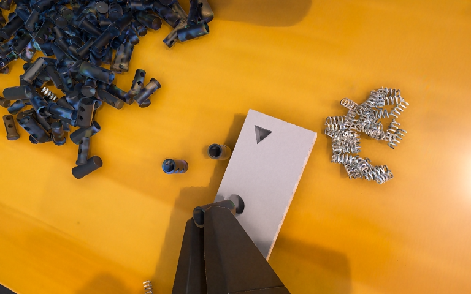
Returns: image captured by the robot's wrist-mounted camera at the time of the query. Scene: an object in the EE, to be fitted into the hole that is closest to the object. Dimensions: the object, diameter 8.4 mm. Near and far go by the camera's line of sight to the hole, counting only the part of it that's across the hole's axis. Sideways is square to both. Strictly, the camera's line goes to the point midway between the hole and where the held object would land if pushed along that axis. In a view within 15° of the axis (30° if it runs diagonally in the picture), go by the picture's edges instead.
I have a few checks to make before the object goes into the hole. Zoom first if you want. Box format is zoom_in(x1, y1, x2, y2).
zoom_in(190, 150, 290, 250)
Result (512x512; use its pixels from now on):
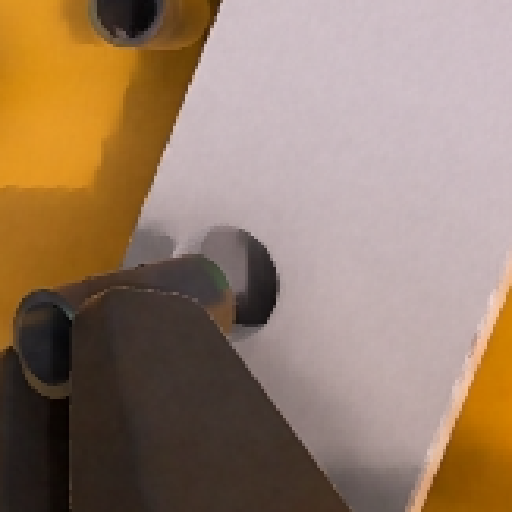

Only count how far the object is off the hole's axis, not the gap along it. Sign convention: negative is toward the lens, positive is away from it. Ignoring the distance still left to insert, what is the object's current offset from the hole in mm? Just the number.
-2.3

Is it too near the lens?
Yes

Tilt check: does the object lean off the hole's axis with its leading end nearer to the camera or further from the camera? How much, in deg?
nearer, 24°

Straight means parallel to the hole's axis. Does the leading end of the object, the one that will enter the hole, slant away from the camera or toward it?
toward
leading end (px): [199, 301]
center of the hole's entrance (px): [221, 284]
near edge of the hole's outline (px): [272, 257]
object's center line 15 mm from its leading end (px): [76, 335]
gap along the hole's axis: 15.7 mm
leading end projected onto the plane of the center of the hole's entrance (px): [244, 277]
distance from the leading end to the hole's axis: 2.4 mm
